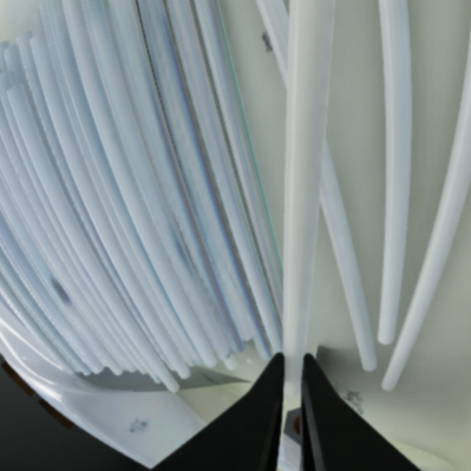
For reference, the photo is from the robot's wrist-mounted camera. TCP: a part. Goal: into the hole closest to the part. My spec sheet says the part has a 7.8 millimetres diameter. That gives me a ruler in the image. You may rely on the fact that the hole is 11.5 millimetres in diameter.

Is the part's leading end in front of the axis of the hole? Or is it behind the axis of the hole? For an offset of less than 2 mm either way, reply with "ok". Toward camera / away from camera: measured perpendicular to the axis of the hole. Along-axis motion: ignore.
behind
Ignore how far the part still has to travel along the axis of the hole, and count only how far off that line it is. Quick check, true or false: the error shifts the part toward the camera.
False
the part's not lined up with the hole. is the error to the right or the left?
to the left
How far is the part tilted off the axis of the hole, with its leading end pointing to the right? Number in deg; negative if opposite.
-1
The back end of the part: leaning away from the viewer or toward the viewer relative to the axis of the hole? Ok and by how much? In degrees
0°
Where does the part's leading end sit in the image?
(292, 388)
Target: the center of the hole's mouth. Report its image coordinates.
(305, 424)
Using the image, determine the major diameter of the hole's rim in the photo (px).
24
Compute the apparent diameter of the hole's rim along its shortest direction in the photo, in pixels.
22
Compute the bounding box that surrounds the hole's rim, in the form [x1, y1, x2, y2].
[293, 414, 317, 436]
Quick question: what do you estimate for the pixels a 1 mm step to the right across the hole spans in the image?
2.1
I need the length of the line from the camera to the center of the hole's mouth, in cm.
15.7 cm
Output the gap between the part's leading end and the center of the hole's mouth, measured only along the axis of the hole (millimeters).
26.2
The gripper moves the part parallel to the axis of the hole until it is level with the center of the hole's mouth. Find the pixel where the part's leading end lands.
(291, 413)
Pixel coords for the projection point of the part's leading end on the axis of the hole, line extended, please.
(308, 401)
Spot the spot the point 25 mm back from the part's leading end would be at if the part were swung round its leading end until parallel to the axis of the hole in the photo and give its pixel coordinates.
(292, 355)
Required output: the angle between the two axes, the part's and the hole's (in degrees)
1
